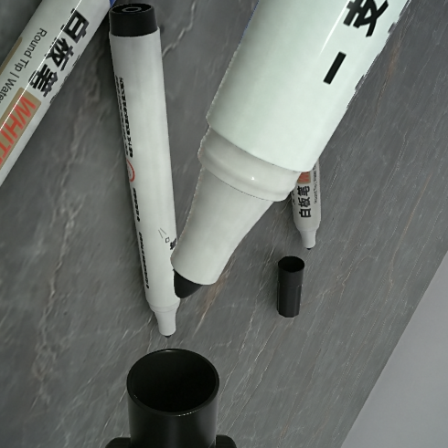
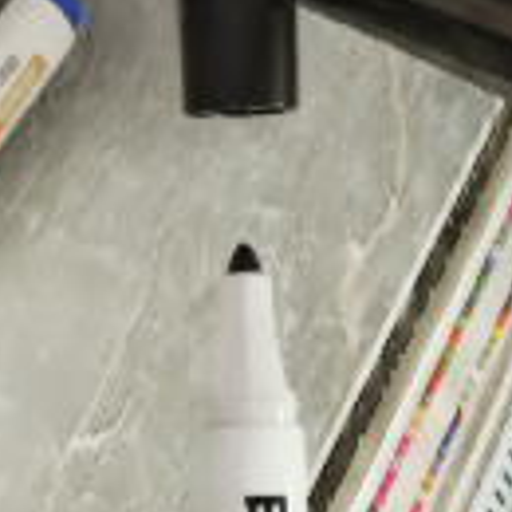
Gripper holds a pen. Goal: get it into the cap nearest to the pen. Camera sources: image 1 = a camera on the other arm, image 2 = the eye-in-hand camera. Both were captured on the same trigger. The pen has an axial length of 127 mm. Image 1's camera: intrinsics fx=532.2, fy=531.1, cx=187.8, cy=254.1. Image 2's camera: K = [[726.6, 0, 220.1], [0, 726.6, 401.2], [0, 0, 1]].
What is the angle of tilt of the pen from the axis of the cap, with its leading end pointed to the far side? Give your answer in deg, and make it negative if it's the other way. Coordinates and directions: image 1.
-1.0

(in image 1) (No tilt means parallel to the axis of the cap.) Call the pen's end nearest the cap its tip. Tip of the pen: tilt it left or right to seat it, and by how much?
Right by 22.6°

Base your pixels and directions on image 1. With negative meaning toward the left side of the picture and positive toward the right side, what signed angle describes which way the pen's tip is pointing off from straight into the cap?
-22.6°
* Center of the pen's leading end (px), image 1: [179, 296]
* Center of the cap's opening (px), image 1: [173, 379]
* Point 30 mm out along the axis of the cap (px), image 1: [173, 199]
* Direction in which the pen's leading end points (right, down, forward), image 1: [-0.40, 0.79, 0.46]
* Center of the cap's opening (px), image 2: [240, 113]
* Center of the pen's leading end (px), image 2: [243, 242]
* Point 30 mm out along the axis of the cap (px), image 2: [248, 353]
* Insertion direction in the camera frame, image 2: [-0.04, -0.95, -0.31]
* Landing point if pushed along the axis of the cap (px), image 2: [239, 112]
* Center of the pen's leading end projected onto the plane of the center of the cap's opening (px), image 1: [178, 378]

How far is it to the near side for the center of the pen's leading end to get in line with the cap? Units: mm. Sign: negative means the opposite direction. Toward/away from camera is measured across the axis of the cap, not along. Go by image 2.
-1

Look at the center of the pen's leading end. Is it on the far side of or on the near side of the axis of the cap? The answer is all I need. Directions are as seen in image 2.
Near side
